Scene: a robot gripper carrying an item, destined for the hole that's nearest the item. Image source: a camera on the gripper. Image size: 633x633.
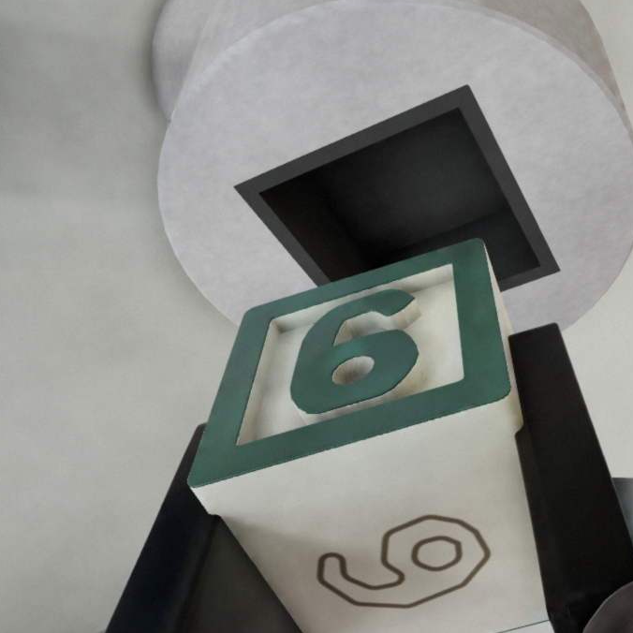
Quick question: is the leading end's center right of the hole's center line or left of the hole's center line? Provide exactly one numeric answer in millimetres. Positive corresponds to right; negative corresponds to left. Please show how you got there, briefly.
Leading end at [403, 371], hole at [407, 231]
Gap along the axis ≈ 32.3 mm
Pushed straight in, it lands at [403, 209]
Its miss has a component of 3.8 px left
Scale that way ≈ 6.39 px/mm
Offset = 3.8 / 6.39 = 0.6 mm
Final answer: -0.6

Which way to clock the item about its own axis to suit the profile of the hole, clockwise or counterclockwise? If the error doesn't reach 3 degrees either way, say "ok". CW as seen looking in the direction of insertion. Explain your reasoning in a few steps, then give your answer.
Across its leading end, its midline runs from [295, 403] to [515, 338]
Matched to the hole, that would run from [302, 414] to [510, 325]
So it's rolled about 8° clockwise
Final answer: counterclockwise

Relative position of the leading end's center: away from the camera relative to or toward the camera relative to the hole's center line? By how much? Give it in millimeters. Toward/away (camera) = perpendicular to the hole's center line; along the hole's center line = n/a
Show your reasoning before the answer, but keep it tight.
Leading end at [403, 371], hole at [407, 231]
Gap along the axis ≈ 32.3 mm
Pushed straight in, it lands at [403, 209]
Its miss has a component of 22.1 px toward the camera
Scale that way ≈ 4.94 px/mm
Offset = 22.1 / 4.94 = 4.5 mm
Final answer: toward, 4.5 mm

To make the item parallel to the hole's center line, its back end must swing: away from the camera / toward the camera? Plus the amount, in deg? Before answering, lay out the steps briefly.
If it were straight, the item would be seen about 51° from end-on
It's seen about 36° from end-on
Its back end leans 51 - 36 = 15° toward the camera, so its leading end points away from the camera
Final answer: away, 15 degrees

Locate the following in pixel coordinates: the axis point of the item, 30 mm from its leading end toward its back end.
[405, 556]

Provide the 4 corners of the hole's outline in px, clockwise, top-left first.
[257, 192], [458, 107], [541, 266], [368, 327]

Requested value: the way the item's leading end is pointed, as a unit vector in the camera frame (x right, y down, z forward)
[-0.08, -0.55, 0.83]

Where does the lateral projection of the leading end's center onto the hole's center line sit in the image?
[408, 392]

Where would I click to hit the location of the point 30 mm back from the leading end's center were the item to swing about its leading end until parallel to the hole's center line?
[403, 600]
